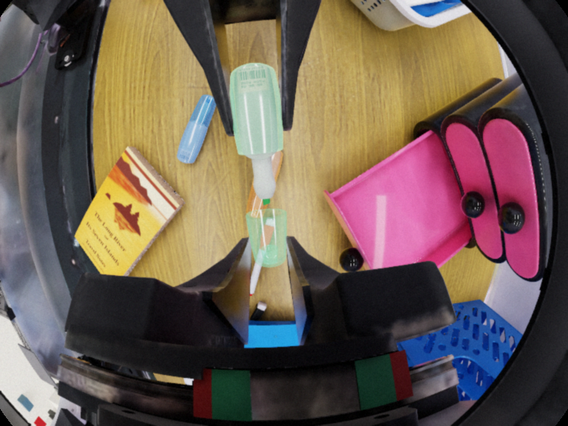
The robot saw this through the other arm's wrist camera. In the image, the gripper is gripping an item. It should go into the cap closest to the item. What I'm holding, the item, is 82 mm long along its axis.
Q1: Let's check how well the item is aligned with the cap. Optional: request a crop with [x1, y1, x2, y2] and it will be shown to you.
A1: [220, 130, 320, 230]
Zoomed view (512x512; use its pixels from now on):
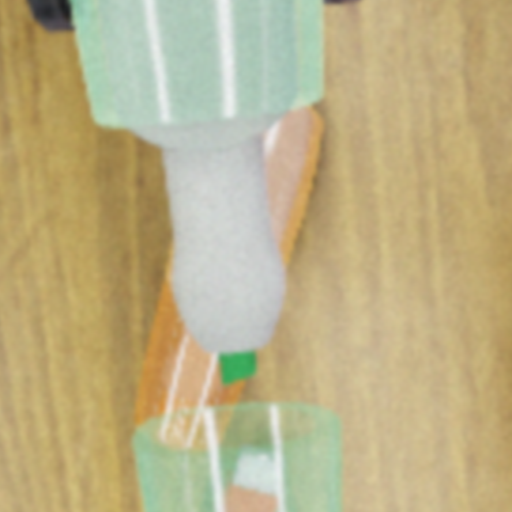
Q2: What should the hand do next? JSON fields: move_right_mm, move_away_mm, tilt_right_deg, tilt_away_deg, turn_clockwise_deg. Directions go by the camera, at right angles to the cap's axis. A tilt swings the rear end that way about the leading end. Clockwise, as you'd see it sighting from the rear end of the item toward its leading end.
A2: {"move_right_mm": -0.8, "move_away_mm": -2.0, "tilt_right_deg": 2, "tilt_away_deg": 3, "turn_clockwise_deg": 0}
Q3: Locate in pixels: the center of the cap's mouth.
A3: (236,428)
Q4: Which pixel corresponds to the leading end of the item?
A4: (239,383)
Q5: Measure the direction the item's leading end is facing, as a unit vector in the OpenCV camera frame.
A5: [0.07, 0.88, 0.47]
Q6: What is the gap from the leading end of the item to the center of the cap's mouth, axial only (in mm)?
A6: 4.8 mm
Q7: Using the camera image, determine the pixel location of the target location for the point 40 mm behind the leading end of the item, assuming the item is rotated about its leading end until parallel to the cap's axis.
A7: (214,43)
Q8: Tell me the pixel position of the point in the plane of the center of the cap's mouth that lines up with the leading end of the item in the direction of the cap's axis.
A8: (242,420)
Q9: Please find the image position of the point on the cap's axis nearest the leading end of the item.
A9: (233,390)
